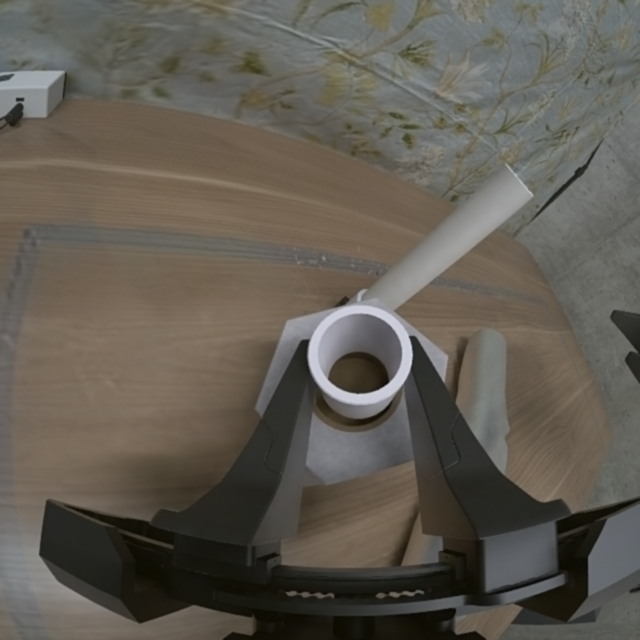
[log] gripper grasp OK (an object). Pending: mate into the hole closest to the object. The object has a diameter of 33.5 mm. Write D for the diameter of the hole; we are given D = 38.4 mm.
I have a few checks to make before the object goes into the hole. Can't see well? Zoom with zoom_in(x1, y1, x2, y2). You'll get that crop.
zoom_in(270, 320, 430, 480)
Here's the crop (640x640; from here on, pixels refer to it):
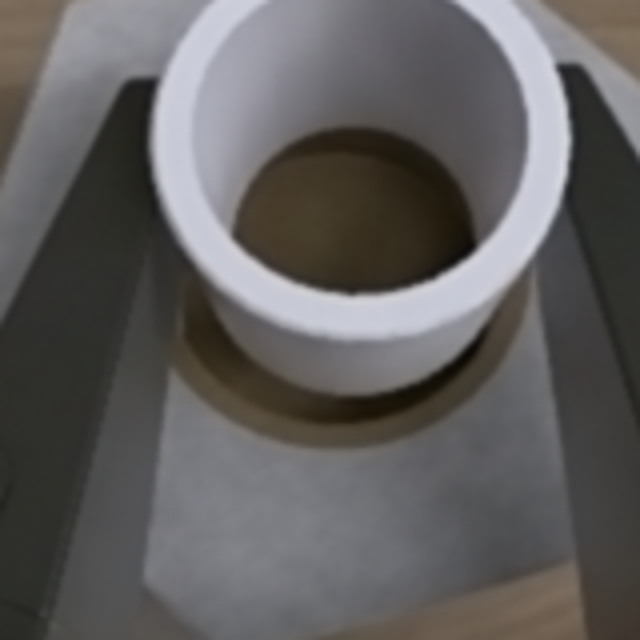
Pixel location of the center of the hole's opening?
(336, 253)
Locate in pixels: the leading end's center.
(353, 243)
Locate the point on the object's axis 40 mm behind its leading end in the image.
(360, 130)
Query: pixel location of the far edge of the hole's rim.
(341, 95)
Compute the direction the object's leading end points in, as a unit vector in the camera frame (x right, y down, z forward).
[0.10, 0.40, 0.91]
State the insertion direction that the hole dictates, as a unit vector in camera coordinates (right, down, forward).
[0.10, 0.47, 0.88]
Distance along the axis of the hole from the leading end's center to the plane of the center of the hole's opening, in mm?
2.8 mm
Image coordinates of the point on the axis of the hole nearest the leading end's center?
(336, 246)
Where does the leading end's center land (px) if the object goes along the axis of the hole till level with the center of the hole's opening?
(353, 250)
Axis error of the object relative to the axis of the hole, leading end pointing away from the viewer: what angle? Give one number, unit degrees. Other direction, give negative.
4.0
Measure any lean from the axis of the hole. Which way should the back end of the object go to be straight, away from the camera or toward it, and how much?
Away from the camera, 4.0 degrees.
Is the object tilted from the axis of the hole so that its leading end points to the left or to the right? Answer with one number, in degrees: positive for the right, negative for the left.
0.0
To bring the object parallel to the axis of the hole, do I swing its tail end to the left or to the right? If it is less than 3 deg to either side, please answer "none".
none
